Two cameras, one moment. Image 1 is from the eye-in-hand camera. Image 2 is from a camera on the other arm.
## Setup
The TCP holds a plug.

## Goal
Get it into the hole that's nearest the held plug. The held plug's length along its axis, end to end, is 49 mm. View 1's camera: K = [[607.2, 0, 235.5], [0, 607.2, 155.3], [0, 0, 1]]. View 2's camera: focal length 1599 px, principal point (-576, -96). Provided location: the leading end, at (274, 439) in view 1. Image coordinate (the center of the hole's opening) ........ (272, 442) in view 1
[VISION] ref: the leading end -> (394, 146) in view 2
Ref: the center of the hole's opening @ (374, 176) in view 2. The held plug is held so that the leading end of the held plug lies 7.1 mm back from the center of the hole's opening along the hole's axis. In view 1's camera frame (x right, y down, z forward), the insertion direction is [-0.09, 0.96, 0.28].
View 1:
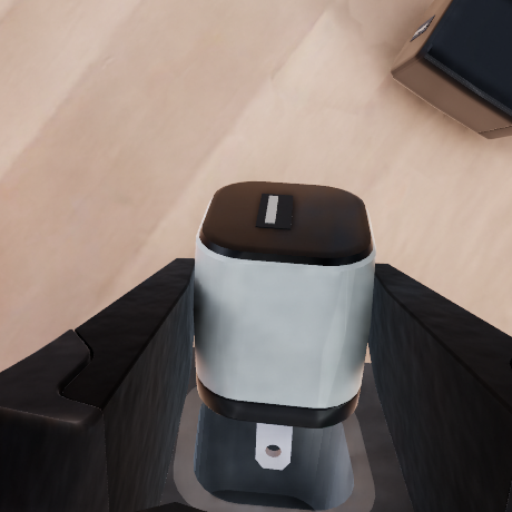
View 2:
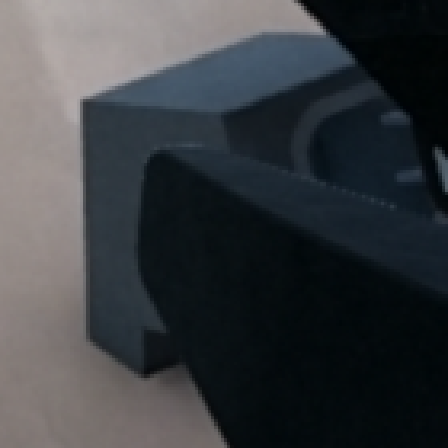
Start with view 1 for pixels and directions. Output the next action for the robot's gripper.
Tilt the plug's tail end 3 degrees right and 5 degrees to the far side, pivoting on its leading end. Shift the plug 7 mm to the far side. Then guide it straight in.

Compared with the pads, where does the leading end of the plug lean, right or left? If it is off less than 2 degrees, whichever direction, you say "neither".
neither
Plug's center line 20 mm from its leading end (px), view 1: (279, 354)
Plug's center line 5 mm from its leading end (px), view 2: (415, 146)
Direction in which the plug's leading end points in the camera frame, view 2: [-0.31, 0.14, 0.94]
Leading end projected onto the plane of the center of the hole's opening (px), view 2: (367, 143)
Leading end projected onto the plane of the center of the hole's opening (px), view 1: (270, 468)
